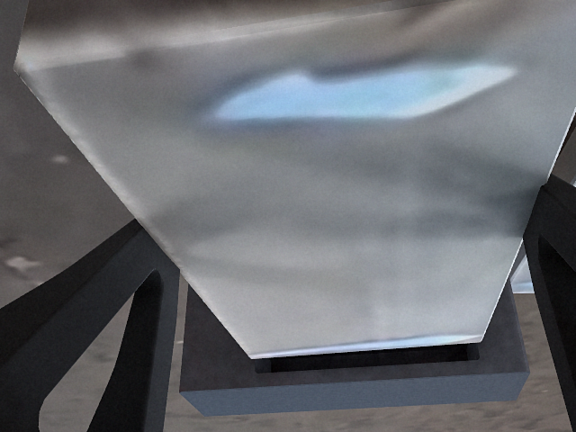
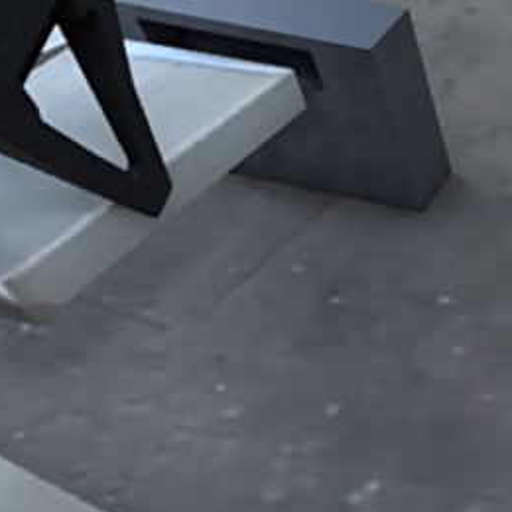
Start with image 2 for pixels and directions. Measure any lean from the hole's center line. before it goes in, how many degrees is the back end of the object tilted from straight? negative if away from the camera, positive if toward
+3°
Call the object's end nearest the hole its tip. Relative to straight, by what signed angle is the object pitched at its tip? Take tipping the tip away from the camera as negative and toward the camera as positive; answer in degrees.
-3°
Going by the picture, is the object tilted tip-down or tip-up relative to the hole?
tip-down
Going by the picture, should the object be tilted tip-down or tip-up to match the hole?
tip-up
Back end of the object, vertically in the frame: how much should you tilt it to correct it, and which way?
4°, down
